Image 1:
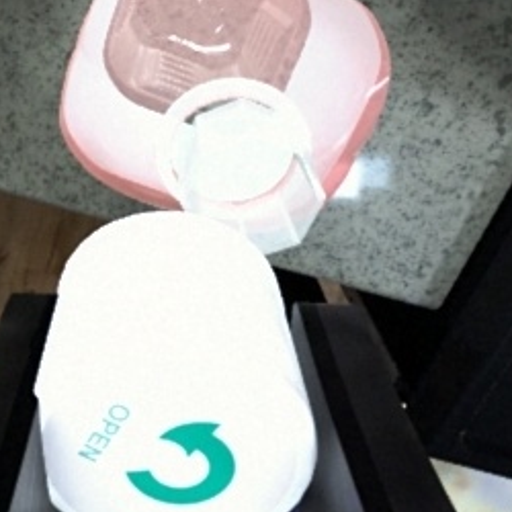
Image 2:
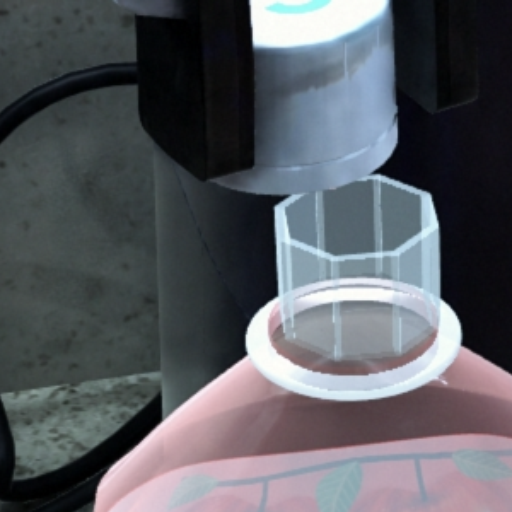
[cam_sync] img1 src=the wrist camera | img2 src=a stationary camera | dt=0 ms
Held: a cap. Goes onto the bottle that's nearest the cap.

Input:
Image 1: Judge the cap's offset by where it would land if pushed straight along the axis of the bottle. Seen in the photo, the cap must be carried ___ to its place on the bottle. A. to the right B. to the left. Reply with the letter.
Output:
A
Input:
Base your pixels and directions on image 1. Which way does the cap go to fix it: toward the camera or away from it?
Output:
Toward the camera, 5 mm.
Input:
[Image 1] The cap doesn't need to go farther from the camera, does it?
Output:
No, it doesn't.
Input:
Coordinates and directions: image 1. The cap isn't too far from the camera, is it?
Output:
Yes, it is.
